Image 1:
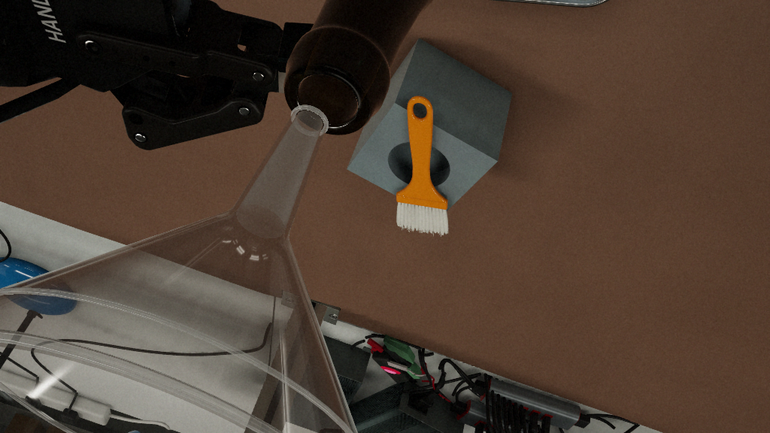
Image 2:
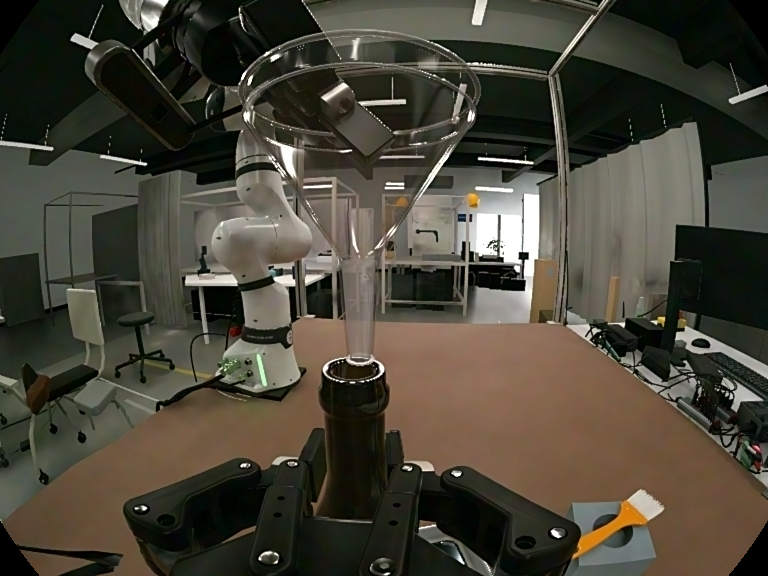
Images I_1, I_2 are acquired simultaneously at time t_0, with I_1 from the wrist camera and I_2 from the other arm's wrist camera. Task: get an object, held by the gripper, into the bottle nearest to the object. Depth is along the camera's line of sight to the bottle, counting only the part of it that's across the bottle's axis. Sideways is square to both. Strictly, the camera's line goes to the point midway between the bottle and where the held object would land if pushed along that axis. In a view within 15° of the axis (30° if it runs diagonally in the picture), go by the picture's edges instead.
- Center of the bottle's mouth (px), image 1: x=326, y=101
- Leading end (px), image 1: x=310, y=119
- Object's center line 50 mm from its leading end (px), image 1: x=249, y=241
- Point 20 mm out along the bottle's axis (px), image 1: x=306, y=145
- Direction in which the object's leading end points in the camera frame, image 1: [0.26, -0.74, 0.62]
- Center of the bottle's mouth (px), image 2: x=353, y=368
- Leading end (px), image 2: x=360, y=360
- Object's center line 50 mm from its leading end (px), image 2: x=358, y=242
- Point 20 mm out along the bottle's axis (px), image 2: x=352, y=326
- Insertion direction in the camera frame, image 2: [0.00, 0.99, 0.16]
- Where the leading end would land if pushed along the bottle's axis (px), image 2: x=360, y=372
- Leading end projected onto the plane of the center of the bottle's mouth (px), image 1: x=316, y=107
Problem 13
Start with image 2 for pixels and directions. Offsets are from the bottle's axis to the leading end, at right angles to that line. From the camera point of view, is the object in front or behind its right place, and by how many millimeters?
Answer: In front, 3.7 mm
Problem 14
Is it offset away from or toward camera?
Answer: Toward
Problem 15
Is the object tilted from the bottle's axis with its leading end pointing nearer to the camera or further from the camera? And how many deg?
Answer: 0°
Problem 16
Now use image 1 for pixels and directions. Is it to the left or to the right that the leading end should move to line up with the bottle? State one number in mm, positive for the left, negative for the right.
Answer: -2.2
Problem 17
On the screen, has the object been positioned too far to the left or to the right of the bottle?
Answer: It has been positioned too far to the left.
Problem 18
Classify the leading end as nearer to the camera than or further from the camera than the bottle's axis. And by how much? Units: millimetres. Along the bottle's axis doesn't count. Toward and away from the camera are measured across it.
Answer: Further, 4.4 mm
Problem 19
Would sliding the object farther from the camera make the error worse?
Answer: Yes
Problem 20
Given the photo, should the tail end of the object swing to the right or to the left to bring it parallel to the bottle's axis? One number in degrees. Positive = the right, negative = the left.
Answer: 1
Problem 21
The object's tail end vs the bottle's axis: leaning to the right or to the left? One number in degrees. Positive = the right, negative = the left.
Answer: -1
